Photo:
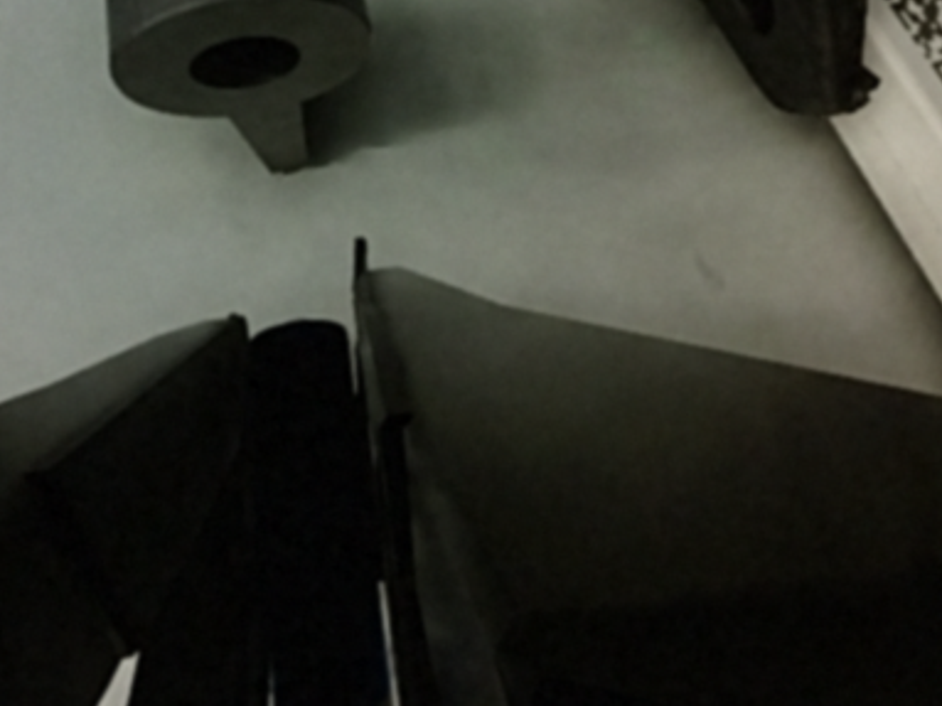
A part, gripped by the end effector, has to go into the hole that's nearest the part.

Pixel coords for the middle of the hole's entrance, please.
[245, 64]

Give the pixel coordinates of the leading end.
[297, 322]

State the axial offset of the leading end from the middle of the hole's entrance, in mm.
29.0 mm

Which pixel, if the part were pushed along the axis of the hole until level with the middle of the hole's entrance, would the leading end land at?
[260, 76]

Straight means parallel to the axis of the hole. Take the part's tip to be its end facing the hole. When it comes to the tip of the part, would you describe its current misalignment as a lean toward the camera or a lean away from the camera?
Away

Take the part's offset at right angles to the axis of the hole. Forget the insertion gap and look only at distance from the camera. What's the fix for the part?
Move it toward the camera.

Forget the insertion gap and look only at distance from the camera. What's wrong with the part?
Too far from the camera.

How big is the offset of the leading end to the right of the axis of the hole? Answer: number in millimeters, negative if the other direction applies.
+1.5
